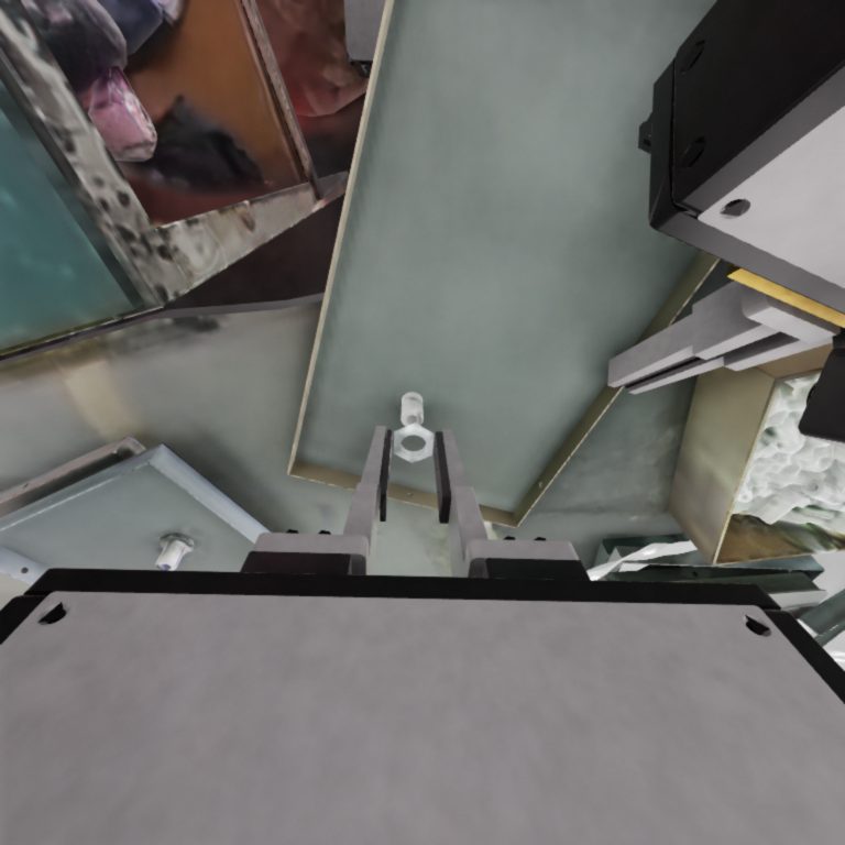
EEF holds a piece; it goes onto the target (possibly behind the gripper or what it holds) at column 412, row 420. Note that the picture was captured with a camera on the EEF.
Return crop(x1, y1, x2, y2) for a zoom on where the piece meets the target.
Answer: crop(360, 370, 480, 490)
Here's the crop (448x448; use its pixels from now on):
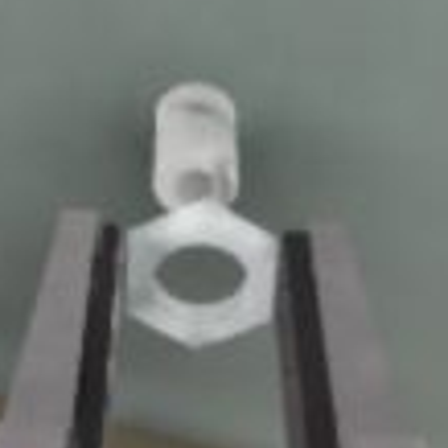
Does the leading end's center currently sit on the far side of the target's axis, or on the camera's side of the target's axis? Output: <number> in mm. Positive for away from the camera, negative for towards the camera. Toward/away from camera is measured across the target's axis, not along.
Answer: -2.8
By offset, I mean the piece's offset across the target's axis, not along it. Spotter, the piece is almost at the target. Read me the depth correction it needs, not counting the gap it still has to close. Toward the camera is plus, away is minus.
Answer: -2.8 mm
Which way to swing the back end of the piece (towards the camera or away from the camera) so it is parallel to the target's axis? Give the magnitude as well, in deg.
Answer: 3° away
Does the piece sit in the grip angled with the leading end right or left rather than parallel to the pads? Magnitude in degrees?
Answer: Can't tell exactly from this view: probably between 20° left and 12° right. A closer look or another angle would help.
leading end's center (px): (200, 266)
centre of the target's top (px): (195, 187)
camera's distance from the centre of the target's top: 19.1 cm
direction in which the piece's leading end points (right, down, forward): [-0.01, -0.53, 0.85]
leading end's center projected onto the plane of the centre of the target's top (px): (200, 170)
